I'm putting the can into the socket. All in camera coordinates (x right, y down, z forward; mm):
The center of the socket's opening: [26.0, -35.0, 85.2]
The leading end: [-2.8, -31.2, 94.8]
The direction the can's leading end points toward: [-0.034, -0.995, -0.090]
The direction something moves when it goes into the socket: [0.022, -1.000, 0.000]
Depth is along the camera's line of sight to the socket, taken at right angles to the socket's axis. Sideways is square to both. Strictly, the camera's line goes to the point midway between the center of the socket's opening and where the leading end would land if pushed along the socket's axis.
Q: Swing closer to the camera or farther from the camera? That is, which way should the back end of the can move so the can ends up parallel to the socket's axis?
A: Closer
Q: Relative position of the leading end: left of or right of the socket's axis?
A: Left
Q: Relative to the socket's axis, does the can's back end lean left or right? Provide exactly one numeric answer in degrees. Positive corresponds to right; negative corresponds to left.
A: 3
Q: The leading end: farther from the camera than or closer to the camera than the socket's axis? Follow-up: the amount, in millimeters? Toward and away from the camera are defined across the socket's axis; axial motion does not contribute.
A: 6 mm farther
